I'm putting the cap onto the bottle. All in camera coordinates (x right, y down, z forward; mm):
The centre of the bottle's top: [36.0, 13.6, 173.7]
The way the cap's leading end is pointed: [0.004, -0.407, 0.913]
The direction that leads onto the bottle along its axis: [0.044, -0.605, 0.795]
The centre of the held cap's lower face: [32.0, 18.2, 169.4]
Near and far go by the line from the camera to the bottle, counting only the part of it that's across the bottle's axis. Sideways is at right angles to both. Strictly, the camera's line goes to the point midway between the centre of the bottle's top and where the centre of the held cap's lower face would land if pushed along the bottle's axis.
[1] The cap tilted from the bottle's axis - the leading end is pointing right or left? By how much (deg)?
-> Left, 5°

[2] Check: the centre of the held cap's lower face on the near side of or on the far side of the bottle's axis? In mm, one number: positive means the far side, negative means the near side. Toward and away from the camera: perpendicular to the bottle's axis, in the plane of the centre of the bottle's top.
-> 0.2

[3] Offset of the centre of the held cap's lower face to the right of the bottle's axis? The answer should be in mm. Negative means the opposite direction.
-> -3.9

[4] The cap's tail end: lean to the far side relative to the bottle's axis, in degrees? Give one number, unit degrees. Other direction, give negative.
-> -12
